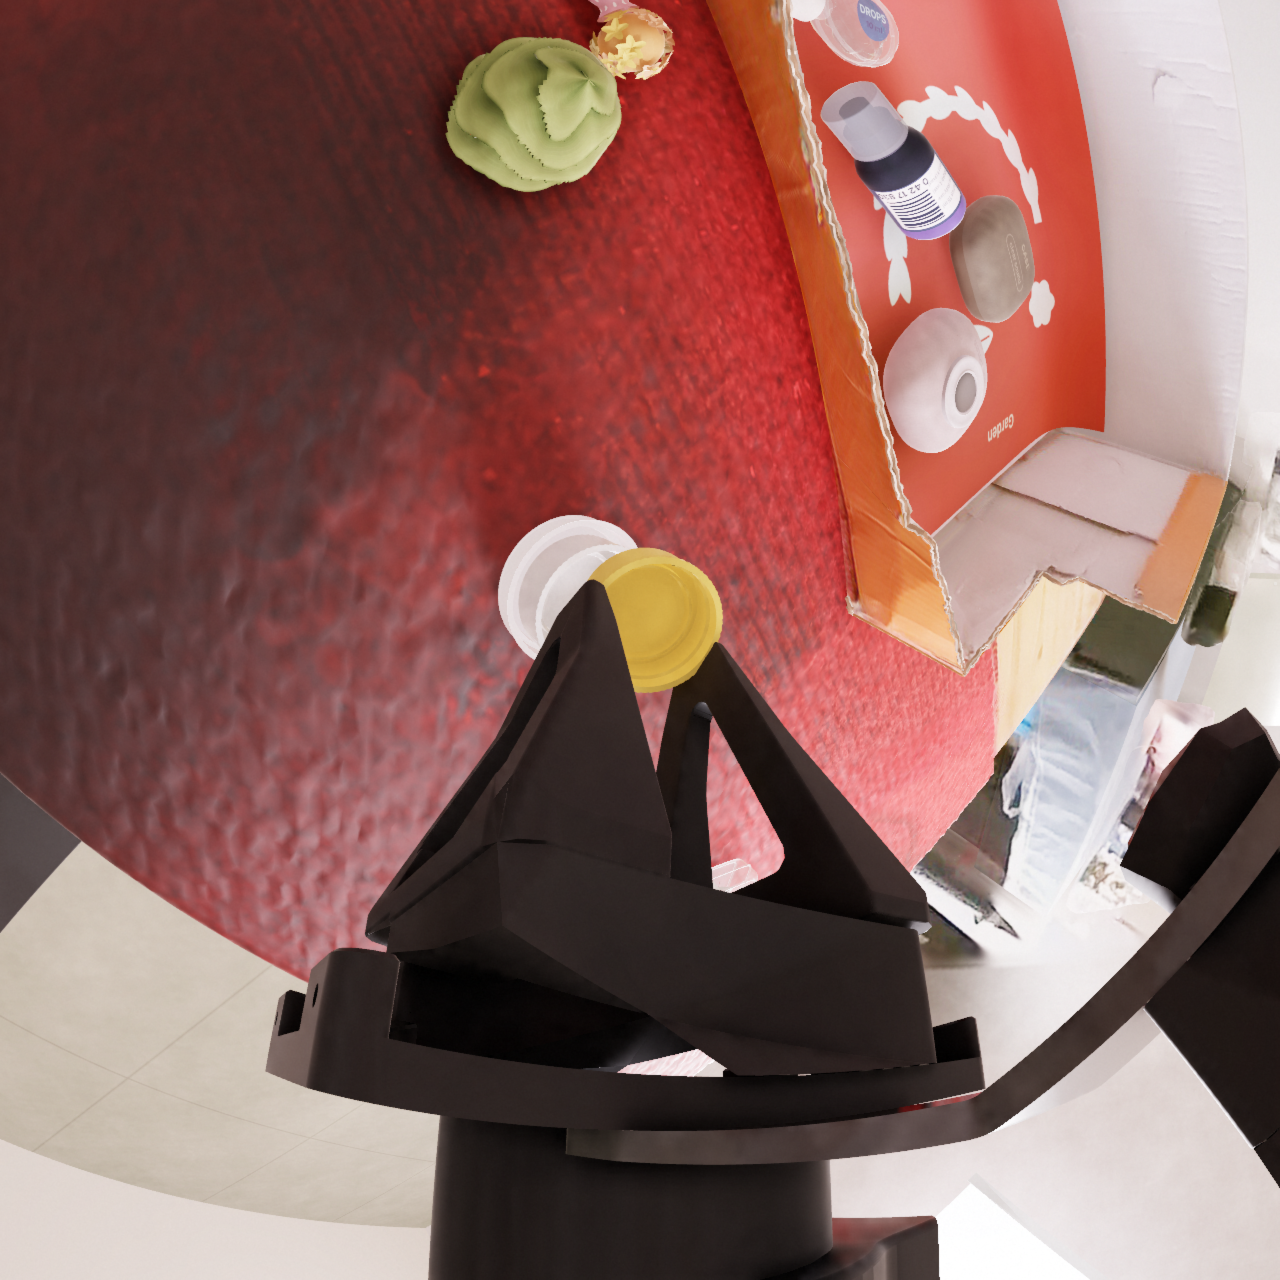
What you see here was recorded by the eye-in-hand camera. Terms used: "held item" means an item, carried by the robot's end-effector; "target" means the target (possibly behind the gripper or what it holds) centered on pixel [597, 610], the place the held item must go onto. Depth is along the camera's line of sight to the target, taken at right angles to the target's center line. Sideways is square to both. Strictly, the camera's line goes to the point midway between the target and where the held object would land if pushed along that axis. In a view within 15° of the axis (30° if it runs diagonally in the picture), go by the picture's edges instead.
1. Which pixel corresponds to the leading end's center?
(639, 607)
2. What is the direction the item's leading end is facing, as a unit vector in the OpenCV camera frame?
[-0.26, -0.37, 0.89]
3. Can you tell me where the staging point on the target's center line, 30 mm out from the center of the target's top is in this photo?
(666, 659)
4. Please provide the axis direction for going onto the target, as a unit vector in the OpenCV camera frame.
[-0.55, -0.39, 0.74]
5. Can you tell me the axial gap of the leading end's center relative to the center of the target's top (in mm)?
13.6
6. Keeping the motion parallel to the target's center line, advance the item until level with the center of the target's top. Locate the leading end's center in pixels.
(609, 588)
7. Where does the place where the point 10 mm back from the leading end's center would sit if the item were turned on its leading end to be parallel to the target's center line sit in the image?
(663, 623)
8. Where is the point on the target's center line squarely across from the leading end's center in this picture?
(626, 631)
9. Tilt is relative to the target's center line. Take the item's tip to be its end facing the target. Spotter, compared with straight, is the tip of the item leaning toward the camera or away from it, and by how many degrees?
Away from the camera, 17.3°
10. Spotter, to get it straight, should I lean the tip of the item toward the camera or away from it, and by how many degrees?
Toward the camera, 17.3°
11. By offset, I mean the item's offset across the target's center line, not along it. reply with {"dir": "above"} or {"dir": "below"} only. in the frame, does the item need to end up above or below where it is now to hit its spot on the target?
{"dir": "below"}
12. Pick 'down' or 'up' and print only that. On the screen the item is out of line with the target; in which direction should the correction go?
down
